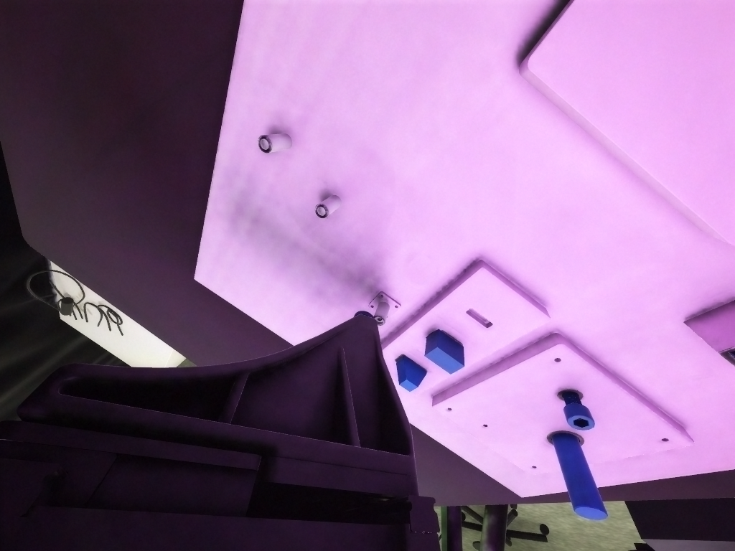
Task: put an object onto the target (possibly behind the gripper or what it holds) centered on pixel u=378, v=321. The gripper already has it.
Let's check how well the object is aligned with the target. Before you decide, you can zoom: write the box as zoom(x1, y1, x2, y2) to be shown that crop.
zoom(320, 270, 420, 370)
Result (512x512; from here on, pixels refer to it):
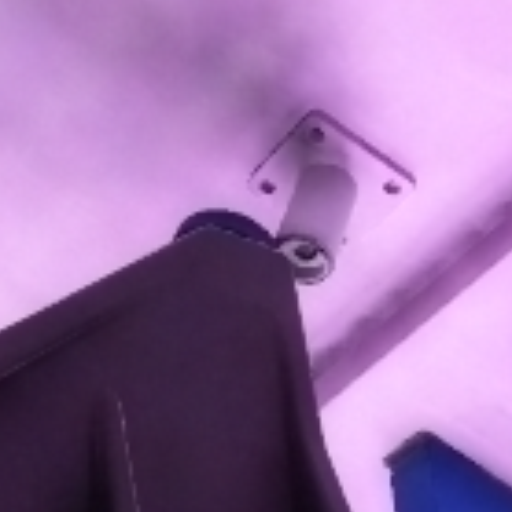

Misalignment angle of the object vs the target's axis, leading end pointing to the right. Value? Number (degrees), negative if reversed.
+0.6

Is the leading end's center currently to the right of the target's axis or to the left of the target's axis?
left

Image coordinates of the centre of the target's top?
(300, 261)

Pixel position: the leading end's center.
(229, 252)

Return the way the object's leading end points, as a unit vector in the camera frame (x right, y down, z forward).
[0.28, -0.49, 0.82]

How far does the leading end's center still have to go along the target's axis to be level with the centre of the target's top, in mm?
2 mm

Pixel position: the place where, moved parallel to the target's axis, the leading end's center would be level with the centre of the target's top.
(234, 240)

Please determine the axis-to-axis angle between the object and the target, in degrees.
1.4°
